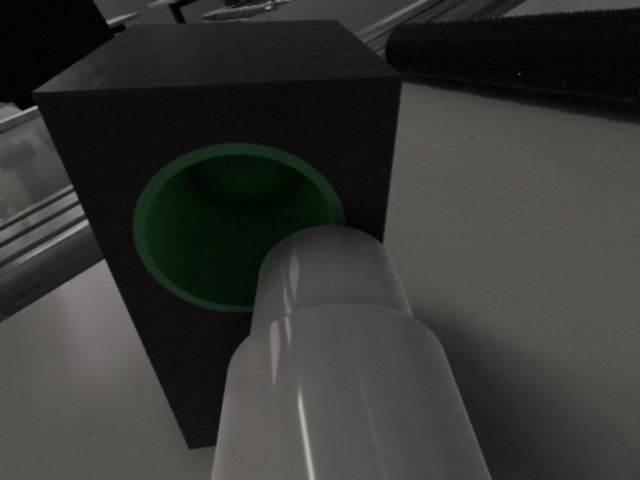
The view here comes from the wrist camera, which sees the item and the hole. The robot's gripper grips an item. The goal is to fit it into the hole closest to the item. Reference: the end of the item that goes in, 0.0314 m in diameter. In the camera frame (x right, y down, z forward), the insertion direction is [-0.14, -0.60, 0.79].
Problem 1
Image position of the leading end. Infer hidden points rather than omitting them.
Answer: [326, 275]
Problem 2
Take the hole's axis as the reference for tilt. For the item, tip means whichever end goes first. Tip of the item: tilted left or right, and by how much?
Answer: Right by 5.0°
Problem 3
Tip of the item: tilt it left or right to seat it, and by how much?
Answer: Left by 5.0°
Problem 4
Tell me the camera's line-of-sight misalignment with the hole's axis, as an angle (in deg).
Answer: 36.8 degrees
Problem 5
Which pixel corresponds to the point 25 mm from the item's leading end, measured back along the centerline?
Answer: [339, 401]
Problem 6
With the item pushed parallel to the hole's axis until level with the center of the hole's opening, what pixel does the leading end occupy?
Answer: [325, 269]
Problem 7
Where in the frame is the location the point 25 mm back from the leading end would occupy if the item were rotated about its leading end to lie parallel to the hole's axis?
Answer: [355, 397]
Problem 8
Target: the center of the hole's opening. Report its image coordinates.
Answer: [244, 241]
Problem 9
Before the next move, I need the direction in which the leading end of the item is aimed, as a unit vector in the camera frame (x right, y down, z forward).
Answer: [-0.06, -0.62, 0.78]
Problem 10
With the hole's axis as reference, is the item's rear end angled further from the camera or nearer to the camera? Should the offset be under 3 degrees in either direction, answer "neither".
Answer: neither
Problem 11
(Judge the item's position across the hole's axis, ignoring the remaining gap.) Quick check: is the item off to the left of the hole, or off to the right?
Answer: It's off to the right.
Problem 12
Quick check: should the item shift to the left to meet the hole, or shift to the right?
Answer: It should shift to the left.
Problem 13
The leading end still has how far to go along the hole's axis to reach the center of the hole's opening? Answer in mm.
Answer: 1.9 mm
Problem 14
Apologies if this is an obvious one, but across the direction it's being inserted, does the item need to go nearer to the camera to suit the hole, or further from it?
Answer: nearer
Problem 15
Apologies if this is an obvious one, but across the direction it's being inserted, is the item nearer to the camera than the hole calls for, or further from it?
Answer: further
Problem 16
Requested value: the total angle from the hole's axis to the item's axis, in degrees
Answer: 5.1 degrees
